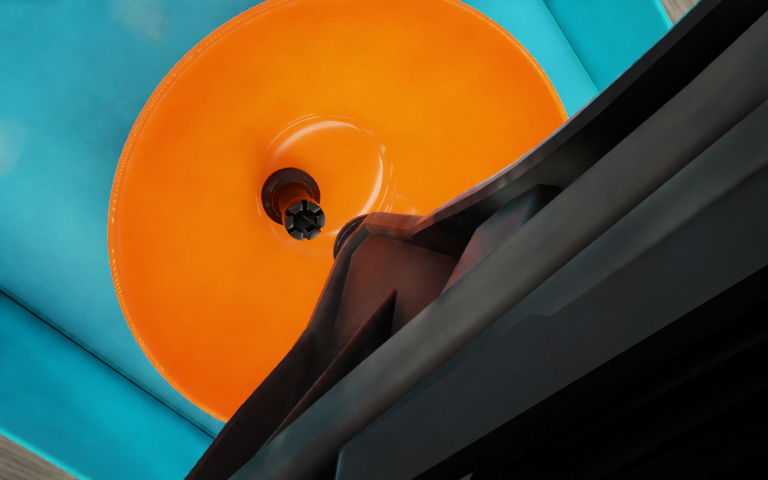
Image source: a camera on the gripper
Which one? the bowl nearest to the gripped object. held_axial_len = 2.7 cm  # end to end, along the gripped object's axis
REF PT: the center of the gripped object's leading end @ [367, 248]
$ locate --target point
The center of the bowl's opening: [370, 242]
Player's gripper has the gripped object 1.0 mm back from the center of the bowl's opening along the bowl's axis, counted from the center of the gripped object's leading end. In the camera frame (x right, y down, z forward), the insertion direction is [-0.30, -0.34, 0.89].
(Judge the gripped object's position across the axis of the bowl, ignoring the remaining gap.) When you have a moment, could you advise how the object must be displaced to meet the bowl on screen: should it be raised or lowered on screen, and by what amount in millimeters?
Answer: Raised, 1 mm
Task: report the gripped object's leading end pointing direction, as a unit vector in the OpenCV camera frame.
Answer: [-0.32, -0.27, 0.91]
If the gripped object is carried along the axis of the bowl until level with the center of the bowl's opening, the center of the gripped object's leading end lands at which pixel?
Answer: [366, 247]
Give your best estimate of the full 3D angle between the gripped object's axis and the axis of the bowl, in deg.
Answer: 4
